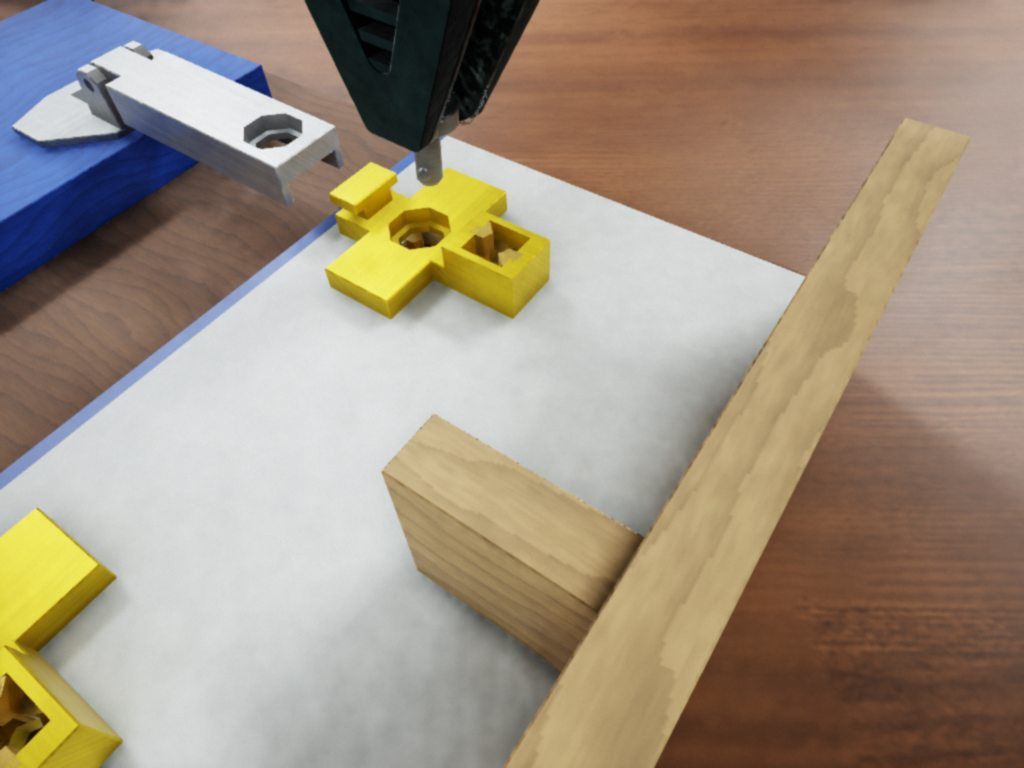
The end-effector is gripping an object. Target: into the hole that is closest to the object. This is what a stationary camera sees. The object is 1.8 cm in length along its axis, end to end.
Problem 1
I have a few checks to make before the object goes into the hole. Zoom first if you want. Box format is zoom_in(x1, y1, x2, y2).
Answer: zoom_in(360, 110, 540, 290)
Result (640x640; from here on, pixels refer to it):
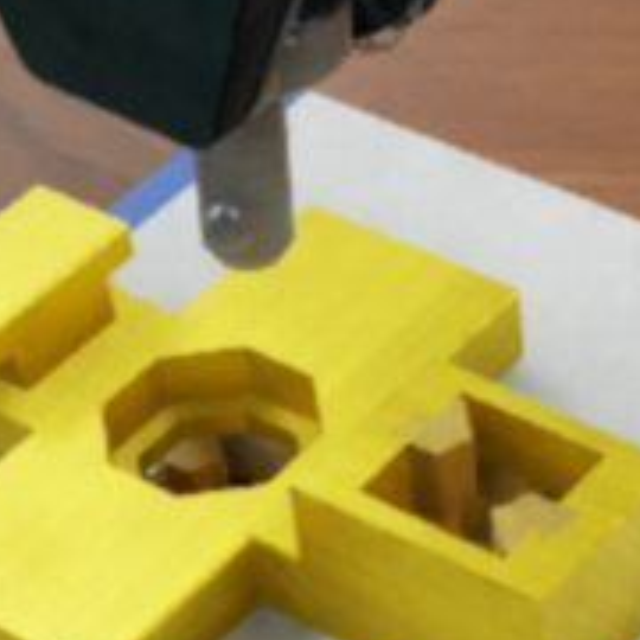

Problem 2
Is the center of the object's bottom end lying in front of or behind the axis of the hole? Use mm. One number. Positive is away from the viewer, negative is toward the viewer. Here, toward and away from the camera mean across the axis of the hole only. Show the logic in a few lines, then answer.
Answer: Lower end at [250, 256], hole at [211, 419]
Gap along the axis ≈ 15.7 mm
Pushed straight in, it lands at [278, 444]
Its miss has a component of 34.2 px toward the viewer
Scale that way ≈ 9.35 px/mm
Offset = 34.2 / 9.35 = 3.7 mm
=> -3.7
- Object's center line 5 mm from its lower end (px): [244, 186]
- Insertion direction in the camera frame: [0.03, 0.60, 0.80]
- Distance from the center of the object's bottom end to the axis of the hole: 5.7 mm
